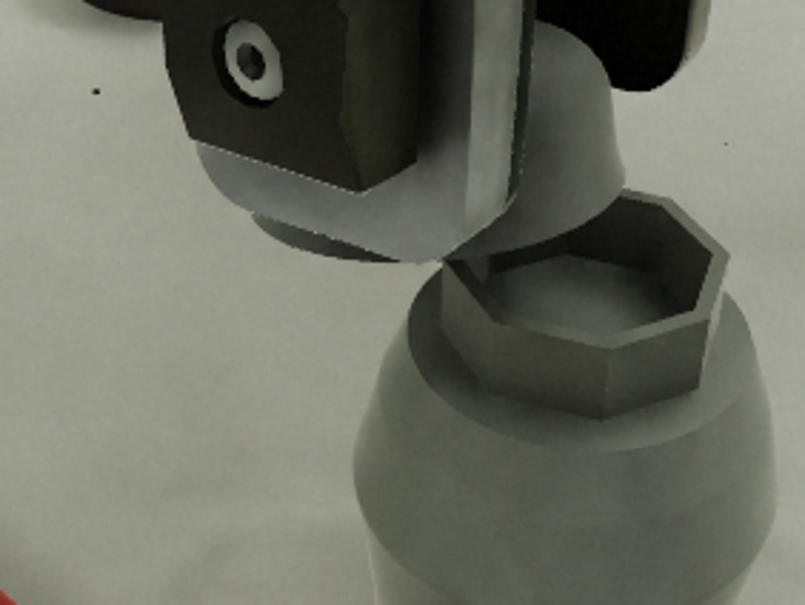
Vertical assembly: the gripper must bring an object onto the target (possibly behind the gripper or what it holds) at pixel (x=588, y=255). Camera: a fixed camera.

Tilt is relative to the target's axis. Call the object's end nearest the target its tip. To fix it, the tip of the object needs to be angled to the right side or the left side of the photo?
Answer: It needs to be angled to the left side.
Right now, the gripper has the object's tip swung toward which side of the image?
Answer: Right
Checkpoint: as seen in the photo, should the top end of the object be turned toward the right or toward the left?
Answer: right
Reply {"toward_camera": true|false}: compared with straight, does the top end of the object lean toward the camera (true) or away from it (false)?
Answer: {"toward_camera": false}
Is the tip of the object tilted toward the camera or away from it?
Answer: toward
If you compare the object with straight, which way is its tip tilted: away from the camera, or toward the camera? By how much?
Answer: Toward the camera, 9.9 degrees
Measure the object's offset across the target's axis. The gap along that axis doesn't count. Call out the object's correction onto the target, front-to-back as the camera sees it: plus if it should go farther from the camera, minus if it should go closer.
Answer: +1.1 mm
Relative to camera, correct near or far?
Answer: Far
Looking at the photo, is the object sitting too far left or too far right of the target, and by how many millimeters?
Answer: Too far left, 12.6 mm
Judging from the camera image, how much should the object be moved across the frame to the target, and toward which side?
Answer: 12.6 mm toward the right
